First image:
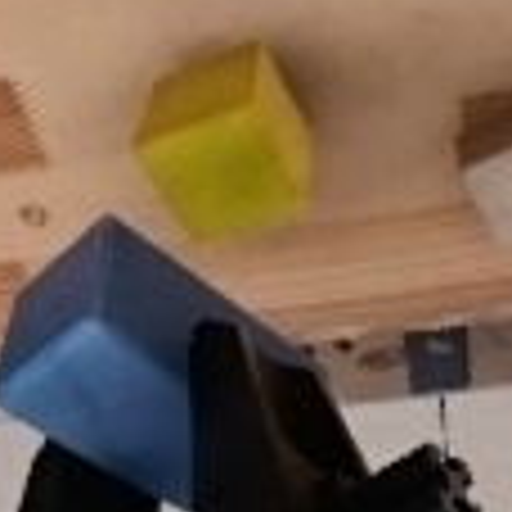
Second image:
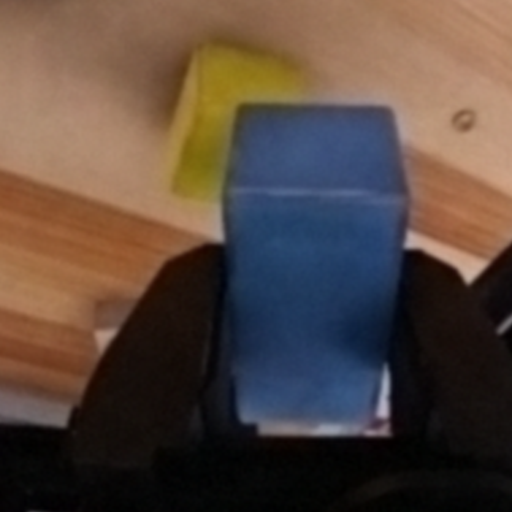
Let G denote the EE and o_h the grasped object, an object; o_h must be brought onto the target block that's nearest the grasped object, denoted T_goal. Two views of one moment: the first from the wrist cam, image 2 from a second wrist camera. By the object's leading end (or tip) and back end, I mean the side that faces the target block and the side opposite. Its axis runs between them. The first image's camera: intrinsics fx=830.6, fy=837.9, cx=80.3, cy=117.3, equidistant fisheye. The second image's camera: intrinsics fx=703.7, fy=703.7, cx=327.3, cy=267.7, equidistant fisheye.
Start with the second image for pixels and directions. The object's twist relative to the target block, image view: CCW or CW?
CCW

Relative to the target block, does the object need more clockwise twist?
Yes.

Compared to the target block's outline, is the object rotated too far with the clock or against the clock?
against

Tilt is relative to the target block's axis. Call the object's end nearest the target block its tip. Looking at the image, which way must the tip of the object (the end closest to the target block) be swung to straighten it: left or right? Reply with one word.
left

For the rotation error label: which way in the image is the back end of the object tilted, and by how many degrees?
Left, 8°

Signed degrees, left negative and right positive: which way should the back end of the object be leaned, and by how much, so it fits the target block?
+8°

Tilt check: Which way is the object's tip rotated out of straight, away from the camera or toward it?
The tip is rotated 4° away from the camera.

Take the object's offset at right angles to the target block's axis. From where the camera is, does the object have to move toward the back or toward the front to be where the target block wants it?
back

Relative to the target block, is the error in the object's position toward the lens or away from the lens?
Toward the lens

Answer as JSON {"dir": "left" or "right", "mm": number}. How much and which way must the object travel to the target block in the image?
{"dir": "left", "mm": 13.0}

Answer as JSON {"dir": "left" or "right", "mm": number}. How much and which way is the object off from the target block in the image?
{"dir": "right", "mm": 13.0}

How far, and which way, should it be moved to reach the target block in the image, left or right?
13.0 mm left
